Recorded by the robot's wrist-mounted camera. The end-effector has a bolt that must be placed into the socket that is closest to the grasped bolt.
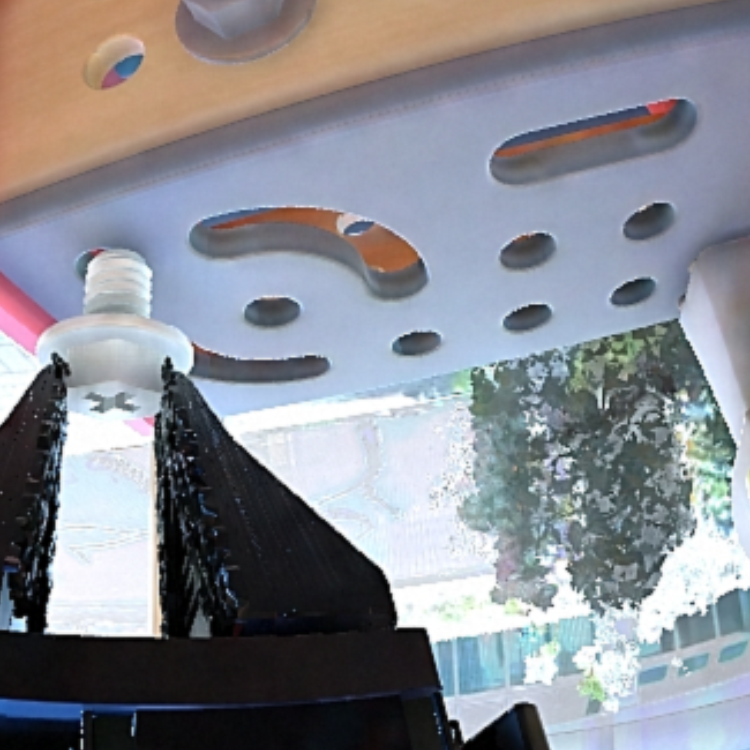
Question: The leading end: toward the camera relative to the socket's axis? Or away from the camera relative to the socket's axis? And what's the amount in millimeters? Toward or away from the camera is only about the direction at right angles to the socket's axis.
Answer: toward, 5.6 mm
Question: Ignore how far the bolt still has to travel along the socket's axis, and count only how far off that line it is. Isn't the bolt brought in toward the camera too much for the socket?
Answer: Yes
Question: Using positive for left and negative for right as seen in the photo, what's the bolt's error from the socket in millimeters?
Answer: -2.4 mm
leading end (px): [117, 264]
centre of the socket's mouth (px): [107, 269]
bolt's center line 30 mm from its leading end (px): [111, 380]
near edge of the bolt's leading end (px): [118, 247]
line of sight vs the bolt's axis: 55.6 degrees
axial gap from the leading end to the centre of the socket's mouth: 2.3 mm
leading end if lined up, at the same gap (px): [106, 277]
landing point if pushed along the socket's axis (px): [118, 256]
